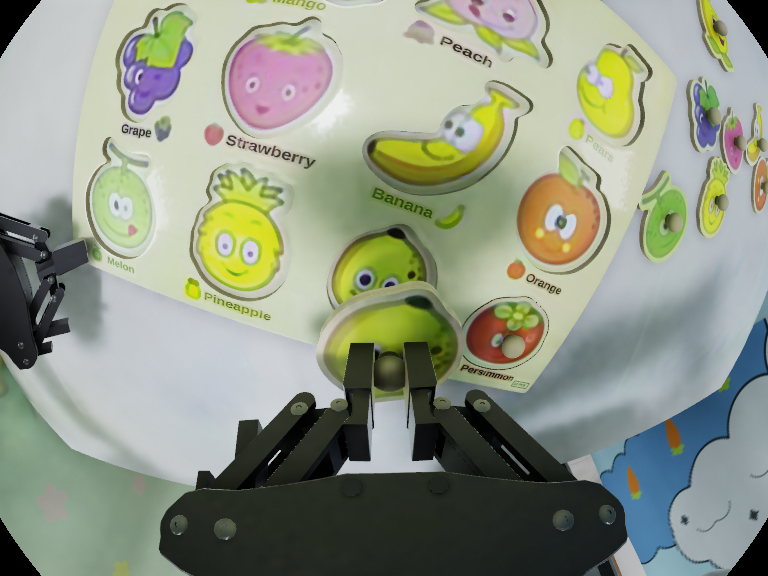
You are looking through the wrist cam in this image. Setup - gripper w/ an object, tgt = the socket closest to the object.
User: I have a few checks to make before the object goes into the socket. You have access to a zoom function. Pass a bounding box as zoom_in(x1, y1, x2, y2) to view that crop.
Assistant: zoom_in(220, 180, 570, 530)
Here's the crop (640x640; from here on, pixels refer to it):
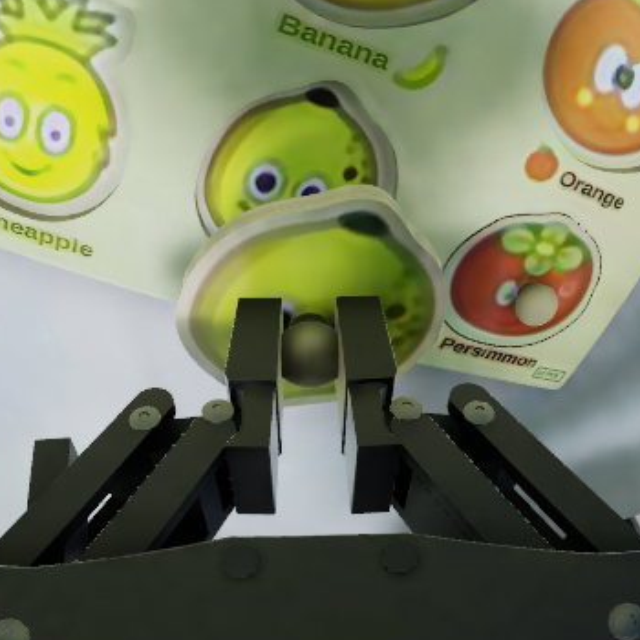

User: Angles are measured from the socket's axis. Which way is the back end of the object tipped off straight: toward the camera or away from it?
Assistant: The back end is tipped away from the camera.

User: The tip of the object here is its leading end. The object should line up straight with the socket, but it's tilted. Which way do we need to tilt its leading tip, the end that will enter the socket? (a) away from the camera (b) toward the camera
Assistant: a

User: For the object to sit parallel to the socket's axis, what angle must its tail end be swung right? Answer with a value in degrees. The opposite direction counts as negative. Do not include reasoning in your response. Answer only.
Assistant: 4

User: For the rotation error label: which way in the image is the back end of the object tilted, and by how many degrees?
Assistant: Left, 4°

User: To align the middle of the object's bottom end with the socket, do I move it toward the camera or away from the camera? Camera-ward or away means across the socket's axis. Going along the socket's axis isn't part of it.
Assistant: toward

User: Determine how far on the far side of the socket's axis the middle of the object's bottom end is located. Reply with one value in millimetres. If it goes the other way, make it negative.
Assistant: 3.2
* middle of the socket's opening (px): x=298, y=194
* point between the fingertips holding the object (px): x=309, y=332
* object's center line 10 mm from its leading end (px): x=311, y=351
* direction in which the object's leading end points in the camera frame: [-0.01, -0.58, 0.81]
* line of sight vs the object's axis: 47°
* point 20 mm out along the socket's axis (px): x=303, y=234
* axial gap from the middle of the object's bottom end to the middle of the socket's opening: 42.1 mm
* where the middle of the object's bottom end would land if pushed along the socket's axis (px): x=298, y=206
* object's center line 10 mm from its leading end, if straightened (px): x=314, y=345
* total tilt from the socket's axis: 10°
